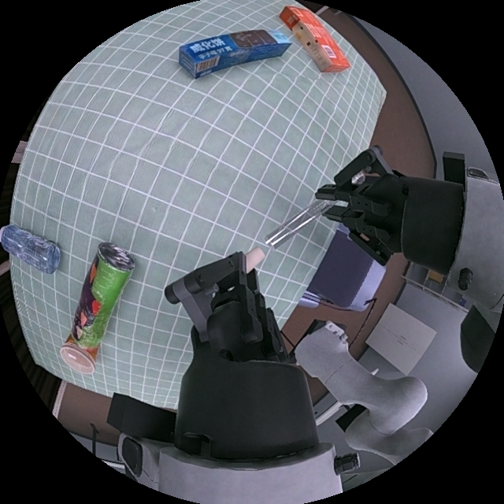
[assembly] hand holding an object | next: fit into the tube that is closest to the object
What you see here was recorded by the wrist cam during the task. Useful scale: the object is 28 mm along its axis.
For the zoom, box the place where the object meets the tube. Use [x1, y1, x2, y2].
[220, 200, 320, 300]
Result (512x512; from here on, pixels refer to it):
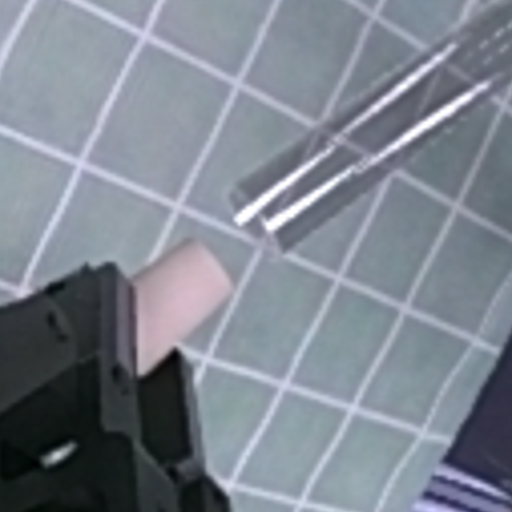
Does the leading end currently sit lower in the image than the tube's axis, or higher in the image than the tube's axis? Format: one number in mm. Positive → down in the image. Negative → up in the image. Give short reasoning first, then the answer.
Leading end at (213, 263), tube at (250, 225)
Gap along the axis ≈ 11.7 mm
Pushed straight in, it lands at (255, 232)
Its miss has a component of 8.6 px down in the image
Scale that way ≈ 4.56 px/mm
Offset = 8.6 / 4.56 = 1.9 mm
So: 1.9
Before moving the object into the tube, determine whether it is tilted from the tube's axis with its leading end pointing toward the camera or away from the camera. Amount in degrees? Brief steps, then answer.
If it were straight, the object would be seen about 79° from end-on
It's seen about 82° from end-on
Its back end leans 82 - 79 = 3° away from the camera, so its leading end points toward the camera
So: Toward, 3°
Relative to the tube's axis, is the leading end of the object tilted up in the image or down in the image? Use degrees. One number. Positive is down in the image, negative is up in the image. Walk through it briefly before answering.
Leading end at (213, 263)
20 mm back along its center line: (140, 320)
If it were straight, that would be at (138, 317)
The difference has a component of 4.1 px down in the image
At about 4.67 px/mm, that's 4.1 / 4.67 = 0.9 mm
Its back end leans asin(0.9 / 20) = 3° that way, so its leading end points up in the image
So: -3
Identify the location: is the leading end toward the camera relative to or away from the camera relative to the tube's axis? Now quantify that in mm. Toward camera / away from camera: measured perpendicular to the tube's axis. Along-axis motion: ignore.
Unclear from this view: somewhere between 10.0 mm toward and 5.0 mm away. A closer look or another angle would help.
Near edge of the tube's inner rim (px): (258, 219)
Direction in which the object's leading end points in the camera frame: [0.78, -0.62, 0.10]
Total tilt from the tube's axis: 4°
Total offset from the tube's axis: 1.9 mm
